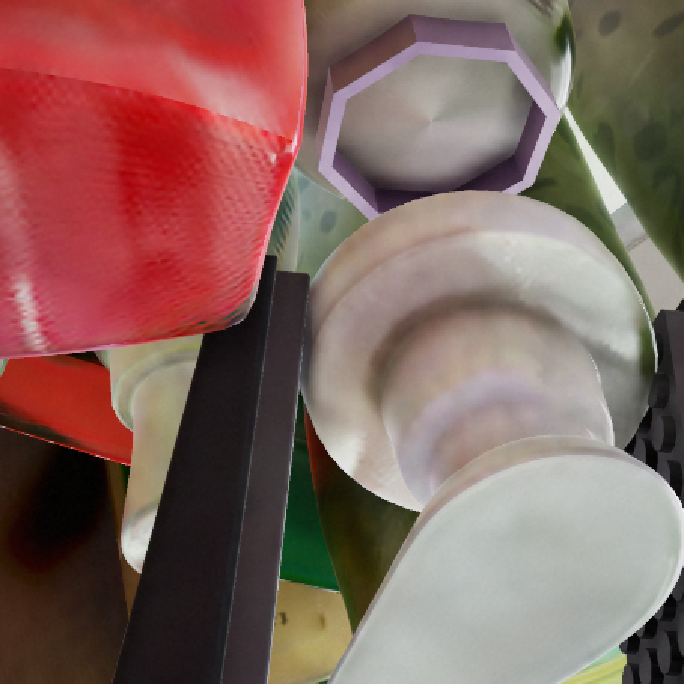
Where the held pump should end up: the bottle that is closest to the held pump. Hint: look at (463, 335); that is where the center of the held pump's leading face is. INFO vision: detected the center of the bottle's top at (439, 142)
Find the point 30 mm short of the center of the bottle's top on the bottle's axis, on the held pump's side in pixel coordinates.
(497, 363)
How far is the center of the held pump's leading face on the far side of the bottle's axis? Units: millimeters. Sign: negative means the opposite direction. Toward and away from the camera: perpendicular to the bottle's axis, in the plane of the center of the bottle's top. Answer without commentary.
3.1
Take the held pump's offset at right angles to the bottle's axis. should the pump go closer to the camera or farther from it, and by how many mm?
closer to the camera, 3.1 mm
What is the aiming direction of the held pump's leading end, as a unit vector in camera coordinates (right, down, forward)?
[-0.07, -0.47, 0.88]
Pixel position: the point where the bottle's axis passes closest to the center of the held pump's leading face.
(482, 307)
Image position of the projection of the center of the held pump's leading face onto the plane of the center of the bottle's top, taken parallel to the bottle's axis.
(424, 168)
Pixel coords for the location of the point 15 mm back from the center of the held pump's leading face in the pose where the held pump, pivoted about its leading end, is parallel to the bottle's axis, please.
(497, 476)
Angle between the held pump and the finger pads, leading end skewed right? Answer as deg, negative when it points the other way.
-4
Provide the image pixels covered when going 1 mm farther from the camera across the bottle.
7.1
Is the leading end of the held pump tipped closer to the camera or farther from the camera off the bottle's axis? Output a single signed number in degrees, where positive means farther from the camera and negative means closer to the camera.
14
